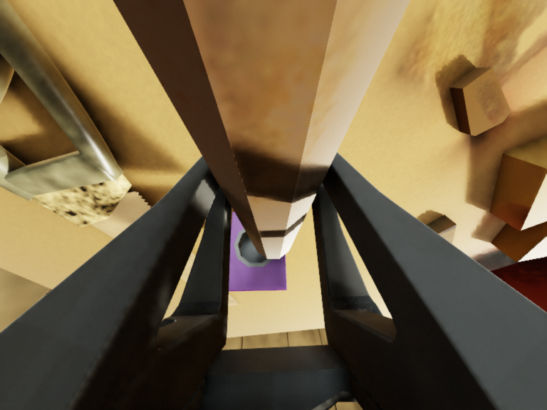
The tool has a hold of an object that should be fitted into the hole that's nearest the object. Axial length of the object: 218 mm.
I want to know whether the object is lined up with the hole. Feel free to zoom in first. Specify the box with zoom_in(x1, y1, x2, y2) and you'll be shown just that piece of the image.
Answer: zoom_in(190, 180, 330, 320)
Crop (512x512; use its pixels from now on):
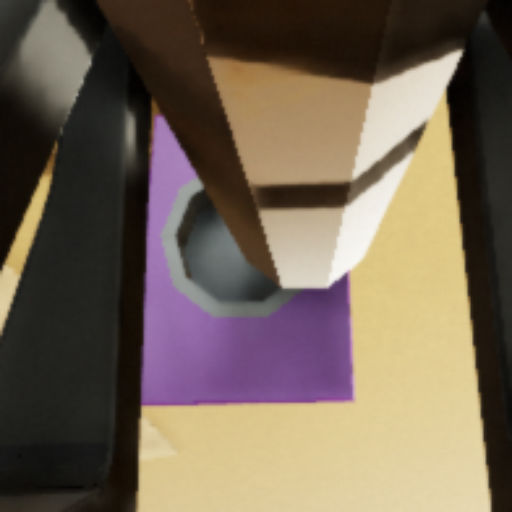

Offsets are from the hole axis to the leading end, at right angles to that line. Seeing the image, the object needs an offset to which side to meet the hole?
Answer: The left

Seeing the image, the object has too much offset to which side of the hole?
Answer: The right

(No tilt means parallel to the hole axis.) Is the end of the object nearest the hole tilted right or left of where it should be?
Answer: right

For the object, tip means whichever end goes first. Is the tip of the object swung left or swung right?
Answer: It's swung right.

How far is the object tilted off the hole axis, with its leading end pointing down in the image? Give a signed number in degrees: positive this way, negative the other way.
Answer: 0.5

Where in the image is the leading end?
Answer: (303, 220)

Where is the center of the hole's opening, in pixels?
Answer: (243, 235)

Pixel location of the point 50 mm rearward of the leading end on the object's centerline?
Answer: (301, 160)

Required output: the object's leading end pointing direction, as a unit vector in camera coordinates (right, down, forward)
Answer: [0.00, 0.42, 0.91]

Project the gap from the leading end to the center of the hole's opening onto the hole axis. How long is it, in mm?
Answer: Can't tell exactly when looking along the axis: roughly 2 to 20 mm. A side view would help.

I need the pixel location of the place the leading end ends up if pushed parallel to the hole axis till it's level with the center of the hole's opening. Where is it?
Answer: (300, 231)
